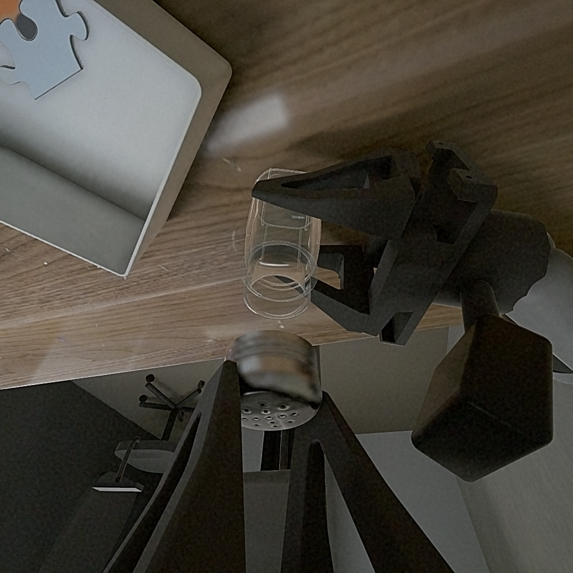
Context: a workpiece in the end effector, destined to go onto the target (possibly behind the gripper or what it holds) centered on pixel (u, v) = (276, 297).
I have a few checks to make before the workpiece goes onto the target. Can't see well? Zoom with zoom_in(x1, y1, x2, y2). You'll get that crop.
zoom_in(180, 250, 420, 490)
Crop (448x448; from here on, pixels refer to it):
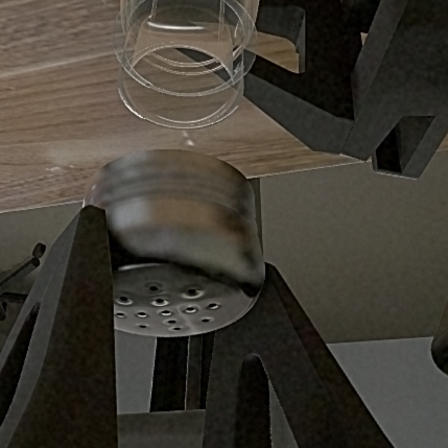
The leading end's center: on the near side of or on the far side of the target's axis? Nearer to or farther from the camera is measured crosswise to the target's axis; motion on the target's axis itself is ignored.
far side
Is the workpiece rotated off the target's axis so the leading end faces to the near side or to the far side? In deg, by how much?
0°
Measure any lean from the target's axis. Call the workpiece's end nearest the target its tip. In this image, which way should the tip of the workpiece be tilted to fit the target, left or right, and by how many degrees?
Right, 3 degrees
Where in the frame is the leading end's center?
(169, 202)
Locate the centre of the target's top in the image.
(180, 88)
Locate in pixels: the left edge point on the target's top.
(116, 81)
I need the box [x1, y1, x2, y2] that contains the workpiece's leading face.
[84, 148, 253, 245]
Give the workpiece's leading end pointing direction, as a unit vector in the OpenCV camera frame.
[-0.01, -0.67, 0.74]
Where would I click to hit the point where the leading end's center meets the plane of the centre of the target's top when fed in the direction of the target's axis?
(180, 93)
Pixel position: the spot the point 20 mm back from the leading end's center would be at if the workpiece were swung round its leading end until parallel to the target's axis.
(159, 303)
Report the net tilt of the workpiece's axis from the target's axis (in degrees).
3°
